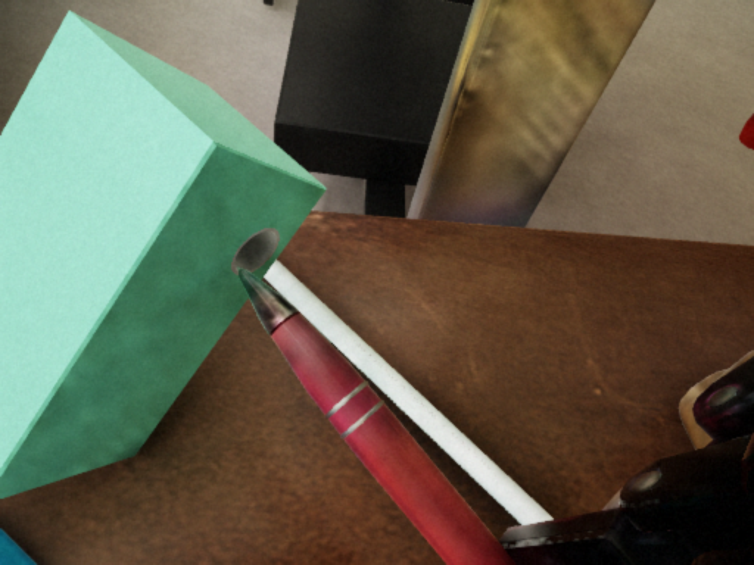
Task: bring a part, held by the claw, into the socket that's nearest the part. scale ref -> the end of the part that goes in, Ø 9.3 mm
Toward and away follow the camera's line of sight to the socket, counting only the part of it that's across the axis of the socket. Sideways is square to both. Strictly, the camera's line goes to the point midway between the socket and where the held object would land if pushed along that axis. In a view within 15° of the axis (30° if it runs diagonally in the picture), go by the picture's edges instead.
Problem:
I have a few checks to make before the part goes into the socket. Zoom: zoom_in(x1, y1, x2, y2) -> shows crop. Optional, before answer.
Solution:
zoom_in(160, 190, 350, 380)
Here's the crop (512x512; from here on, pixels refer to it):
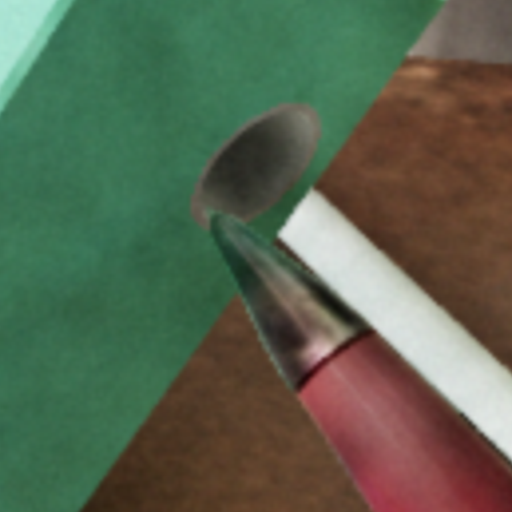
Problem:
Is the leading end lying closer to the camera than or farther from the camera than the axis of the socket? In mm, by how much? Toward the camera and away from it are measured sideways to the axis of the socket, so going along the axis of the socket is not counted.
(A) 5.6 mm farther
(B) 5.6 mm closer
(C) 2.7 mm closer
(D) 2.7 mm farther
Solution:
B
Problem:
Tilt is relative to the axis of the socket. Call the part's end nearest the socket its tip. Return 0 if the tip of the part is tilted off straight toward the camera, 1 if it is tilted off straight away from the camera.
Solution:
0
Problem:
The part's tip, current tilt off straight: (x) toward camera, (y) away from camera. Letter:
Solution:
x
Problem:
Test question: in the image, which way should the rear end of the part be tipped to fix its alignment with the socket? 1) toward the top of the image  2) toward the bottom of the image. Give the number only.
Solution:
1
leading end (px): (208,208)
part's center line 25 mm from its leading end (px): (402,444)
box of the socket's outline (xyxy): [199, 110, 313, 223]
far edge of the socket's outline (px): (280,192)
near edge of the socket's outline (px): (232,140)
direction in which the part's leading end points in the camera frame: [-0.65, -0.75, 0.15]
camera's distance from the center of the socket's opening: 13.3 cm
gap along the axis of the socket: 2.7 mm
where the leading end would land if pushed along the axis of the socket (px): (187,187)
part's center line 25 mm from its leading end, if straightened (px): (414,415)
